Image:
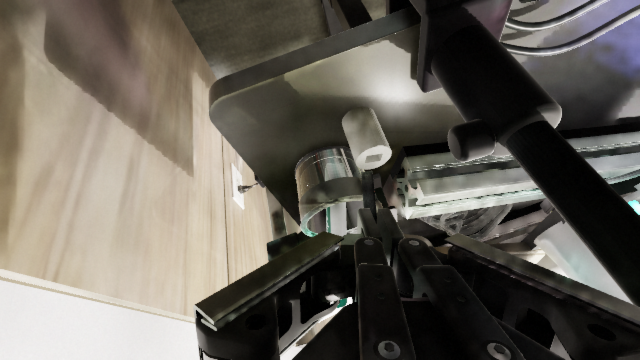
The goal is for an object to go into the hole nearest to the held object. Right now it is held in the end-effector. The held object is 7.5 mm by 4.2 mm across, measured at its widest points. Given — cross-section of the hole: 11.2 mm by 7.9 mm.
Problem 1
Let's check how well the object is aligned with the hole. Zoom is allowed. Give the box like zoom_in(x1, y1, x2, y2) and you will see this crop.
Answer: zoom_in(320, 130, 420, 230)
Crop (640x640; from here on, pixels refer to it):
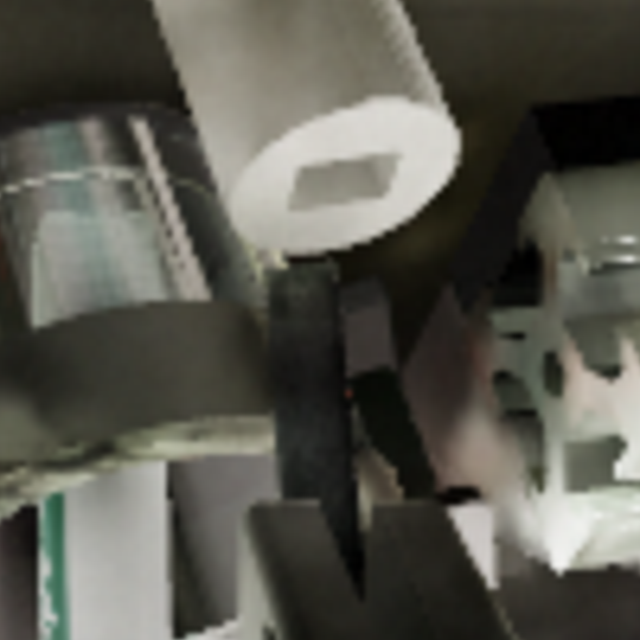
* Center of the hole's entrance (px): [343, 181]
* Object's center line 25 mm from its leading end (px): [317, 483]
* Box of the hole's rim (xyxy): [286, 149, 403, 213]
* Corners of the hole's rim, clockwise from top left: [297, 165], [403, 149], [387, 197], [286, 213]
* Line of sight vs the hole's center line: 56°
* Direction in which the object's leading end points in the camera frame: [0.03, -0.81, 0.58]
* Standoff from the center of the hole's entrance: 7.2 mm
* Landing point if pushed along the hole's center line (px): [280, 219]
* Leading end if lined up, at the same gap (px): [365, 237]
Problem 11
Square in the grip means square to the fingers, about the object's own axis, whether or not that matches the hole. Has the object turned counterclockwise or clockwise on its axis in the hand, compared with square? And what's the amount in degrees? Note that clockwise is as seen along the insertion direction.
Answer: Hard to tell from this view: probably between 20° clockwise and 17° counterclockwise. A closer look or another angle would help.
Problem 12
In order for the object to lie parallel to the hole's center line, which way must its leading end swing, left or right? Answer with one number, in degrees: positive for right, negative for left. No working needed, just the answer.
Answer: -12
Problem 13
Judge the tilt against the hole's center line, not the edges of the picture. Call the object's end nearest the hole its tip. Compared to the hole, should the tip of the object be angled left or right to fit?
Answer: Left.
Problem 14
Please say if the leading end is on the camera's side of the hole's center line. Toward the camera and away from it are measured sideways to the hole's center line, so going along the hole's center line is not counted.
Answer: No
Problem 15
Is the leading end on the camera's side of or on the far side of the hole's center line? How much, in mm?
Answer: Far side, 2.3 mm
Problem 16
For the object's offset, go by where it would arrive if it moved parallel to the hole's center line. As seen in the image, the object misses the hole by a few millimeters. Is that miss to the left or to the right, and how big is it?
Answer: To the left, 7.4 mm
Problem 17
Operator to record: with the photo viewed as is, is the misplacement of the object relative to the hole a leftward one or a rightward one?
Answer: Leftward
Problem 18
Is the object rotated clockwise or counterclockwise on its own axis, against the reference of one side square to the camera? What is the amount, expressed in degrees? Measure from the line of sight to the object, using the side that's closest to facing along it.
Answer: Unclear from this view: somewhere between 15° clockwise and 22° counterclockwise. I'd look again from closer, or from another side.
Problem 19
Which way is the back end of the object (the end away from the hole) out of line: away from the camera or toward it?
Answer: Toward it
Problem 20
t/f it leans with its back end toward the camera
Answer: true
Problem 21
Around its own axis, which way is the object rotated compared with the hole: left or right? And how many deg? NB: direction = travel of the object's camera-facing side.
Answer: Unclear from this view: probably between 41° left and 4° left. I'd look again from closer, or from another side.
